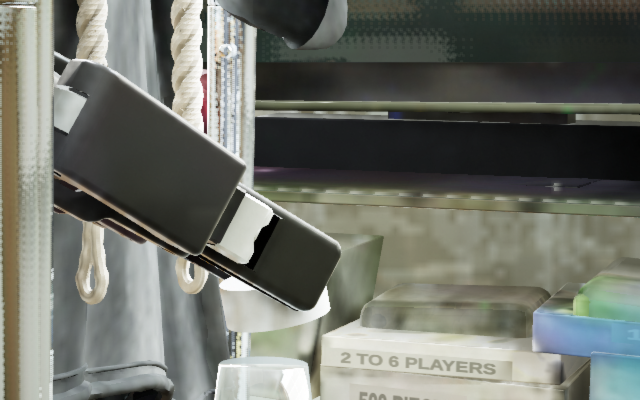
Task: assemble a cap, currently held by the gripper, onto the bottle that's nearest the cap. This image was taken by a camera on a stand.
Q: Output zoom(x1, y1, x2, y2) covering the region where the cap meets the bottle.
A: zoom(160, 210, 350, 400)
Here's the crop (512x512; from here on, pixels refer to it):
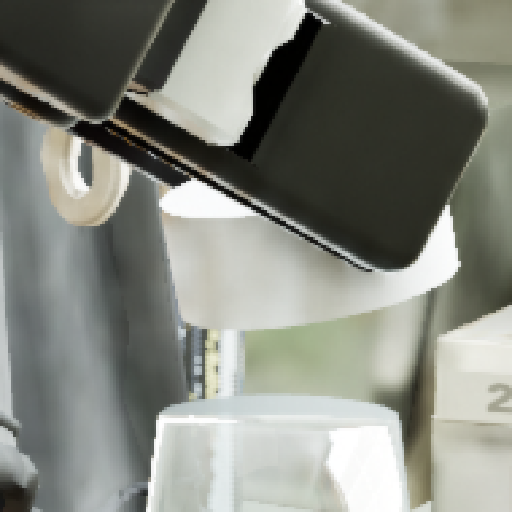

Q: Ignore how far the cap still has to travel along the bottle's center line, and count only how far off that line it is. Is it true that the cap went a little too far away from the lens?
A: Yes

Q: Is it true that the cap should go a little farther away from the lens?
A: No

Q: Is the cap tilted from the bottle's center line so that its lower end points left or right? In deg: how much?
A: 11 degrees right

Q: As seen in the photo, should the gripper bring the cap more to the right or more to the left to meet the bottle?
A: It should bring it more to the left.

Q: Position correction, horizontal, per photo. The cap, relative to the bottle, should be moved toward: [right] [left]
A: Left

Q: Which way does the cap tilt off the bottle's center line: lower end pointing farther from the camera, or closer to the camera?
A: Farther

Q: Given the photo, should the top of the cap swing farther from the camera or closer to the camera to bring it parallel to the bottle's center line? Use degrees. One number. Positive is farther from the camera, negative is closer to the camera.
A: 4
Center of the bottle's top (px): (278, 415)
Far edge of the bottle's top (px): (279, 394)
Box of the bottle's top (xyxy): [157, 394, 400, 437]
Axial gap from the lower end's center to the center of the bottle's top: 12.8 mm
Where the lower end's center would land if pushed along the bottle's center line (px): (318, 410)
